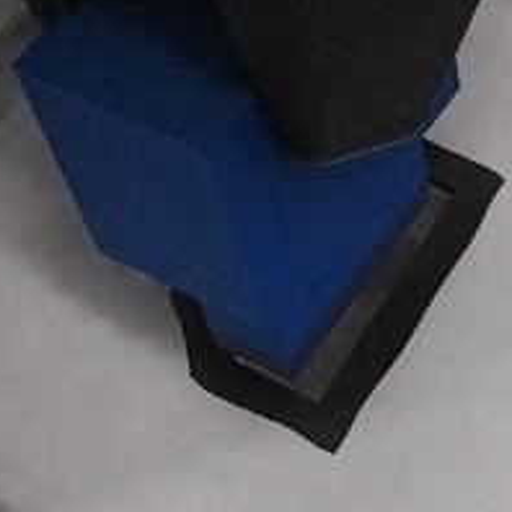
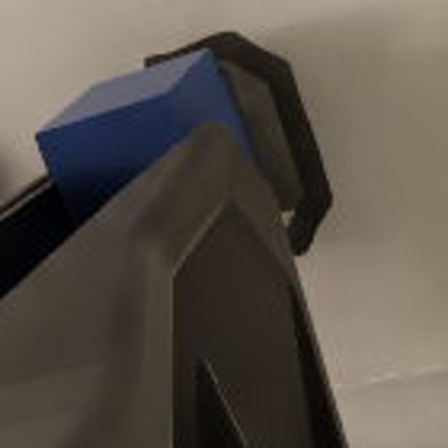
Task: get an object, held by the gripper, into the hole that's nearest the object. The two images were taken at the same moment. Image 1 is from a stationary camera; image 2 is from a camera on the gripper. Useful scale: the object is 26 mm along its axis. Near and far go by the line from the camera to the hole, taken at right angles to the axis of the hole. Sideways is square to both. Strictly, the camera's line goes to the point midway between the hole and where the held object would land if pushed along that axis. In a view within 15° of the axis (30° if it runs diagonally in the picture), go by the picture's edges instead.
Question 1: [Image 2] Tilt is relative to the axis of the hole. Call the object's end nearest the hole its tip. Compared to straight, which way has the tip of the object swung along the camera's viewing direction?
Away from the camera
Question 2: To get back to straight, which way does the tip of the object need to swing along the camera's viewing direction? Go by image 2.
Toward the camera
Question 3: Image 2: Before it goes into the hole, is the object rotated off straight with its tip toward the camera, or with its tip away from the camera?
It's rotated with its tip away from the camera.
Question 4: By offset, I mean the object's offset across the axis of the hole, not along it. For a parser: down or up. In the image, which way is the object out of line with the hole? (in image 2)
up
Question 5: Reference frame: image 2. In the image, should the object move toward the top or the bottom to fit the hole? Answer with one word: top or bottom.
bottom
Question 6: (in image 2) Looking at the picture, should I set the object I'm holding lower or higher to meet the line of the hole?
lower
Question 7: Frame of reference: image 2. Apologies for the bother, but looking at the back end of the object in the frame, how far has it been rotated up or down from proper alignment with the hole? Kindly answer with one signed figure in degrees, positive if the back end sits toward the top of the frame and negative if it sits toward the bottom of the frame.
-8.3°
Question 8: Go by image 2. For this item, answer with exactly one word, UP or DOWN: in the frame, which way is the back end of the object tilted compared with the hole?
DOWN
